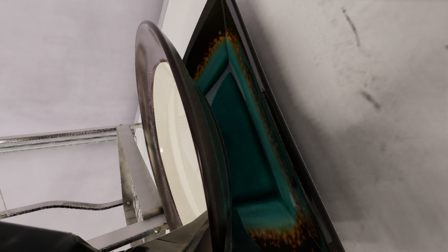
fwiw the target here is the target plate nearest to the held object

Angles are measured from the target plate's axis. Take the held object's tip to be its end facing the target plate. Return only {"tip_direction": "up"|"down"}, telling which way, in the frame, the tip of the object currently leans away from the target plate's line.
{"tip_direction": "up"}

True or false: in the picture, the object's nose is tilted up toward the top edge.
True

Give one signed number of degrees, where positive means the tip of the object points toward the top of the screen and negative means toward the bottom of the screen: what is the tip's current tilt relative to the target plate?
4

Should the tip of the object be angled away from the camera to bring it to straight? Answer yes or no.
yes

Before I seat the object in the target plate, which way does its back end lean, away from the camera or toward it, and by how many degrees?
Away from the camera, by 6 degrees.
